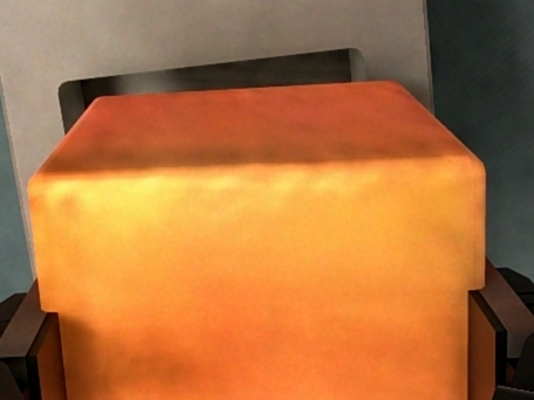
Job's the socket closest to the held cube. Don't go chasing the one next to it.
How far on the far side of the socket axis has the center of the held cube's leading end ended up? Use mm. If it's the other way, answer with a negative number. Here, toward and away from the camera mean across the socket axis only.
4

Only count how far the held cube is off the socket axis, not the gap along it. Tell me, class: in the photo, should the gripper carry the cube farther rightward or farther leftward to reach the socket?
It should carry it farther leftward.

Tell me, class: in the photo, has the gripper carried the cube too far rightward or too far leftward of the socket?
It has carried it too far rightward.

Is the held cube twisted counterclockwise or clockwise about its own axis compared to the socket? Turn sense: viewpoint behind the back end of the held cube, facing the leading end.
Clockwise

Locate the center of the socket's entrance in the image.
[228, 208]

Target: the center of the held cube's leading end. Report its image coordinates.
[255, 230]

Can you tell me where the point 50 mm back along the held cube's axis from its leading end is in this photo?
[262, 327]

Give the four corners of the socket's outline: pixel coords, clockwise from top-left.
[56, 82], [364, 45], [389, 327], [101, 359]

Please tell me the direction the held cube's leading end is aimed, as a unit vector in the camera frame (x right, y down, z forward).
[0.00, -0.21, 0.98]

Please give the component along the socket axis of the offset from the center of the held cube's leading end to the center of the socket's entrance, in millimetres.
6 mm

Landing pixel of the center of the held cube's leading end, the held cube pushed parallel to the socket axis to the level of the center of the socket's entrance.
[254, 222]

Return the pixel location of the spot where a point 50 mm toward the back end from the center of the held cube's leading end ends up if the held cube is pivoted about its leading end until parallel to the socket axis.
[262, 324]
